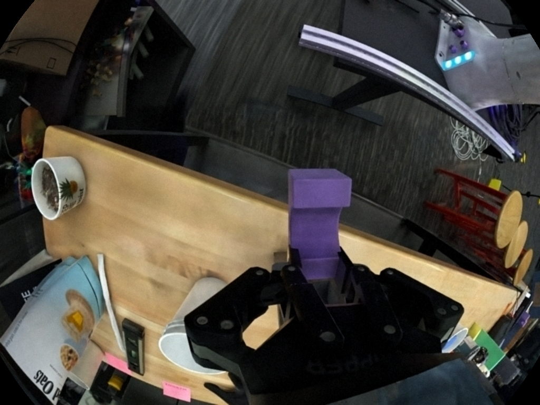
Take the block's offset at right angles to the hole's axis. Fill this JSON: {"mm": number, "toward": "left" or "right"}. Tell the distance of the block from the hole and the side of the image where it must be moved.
{"mm": 3.0, "toward": "right"}

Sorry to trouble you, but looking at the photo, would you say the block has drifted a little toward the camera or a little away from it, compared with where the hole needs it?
away

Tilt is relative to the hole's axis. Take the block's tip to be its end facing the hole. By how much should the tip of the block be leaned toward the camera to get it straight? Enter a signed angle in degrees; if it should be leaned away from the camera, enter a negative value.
2°

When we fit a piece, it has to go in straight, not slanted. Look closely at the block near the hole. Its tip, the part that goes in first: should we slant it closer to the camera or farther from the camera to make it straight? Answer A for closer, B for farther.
A
